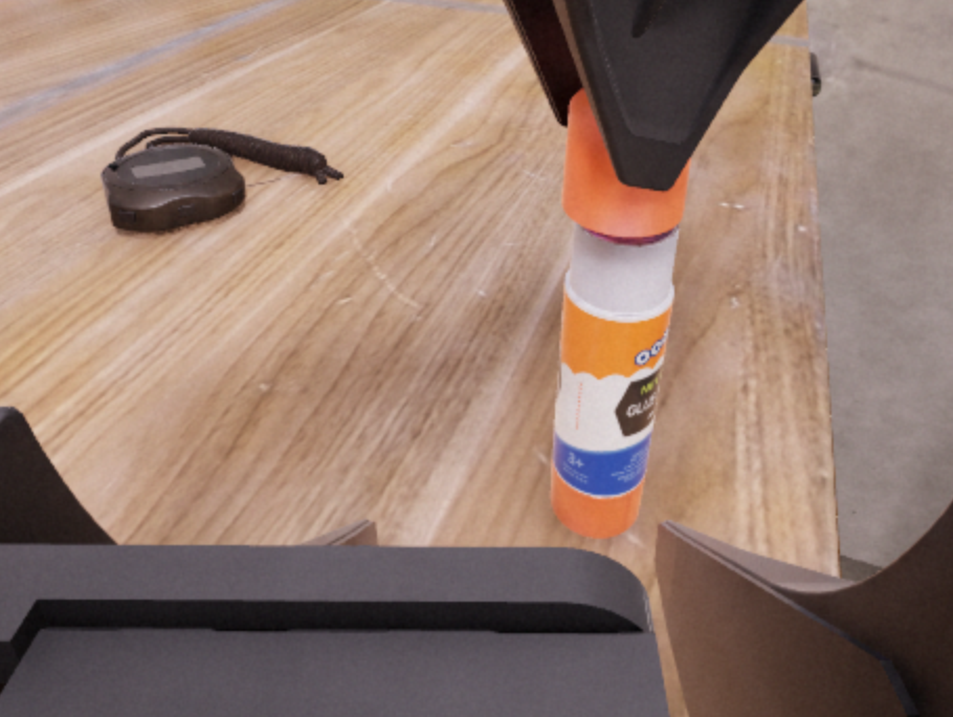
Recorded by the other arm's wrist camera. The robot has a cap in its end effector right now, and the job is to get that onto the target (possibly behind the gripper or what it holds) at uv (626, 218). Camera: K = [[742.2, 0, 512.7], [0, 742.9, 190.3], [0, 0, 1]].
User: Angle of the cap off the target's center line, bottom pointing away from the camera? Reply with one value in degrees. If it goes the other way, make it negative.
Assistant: 1
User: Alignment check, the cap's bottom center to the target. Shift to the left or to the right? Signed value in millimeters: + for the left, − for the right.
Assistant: -1
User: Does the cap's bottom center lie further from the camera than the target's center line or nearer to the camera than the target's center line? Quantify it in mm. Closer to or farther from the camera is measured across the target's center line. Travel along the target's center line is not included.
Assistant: 6 mm nearer
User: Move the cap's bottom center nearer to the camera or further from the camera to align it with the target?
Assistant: further
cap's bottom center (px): (621, 205)
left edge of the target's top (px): (574, 212)
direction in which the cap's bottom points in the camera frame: [-0.03, 0.87, 0.49]
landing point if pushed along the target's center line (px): (619, 230)
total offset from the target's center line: 6 mm
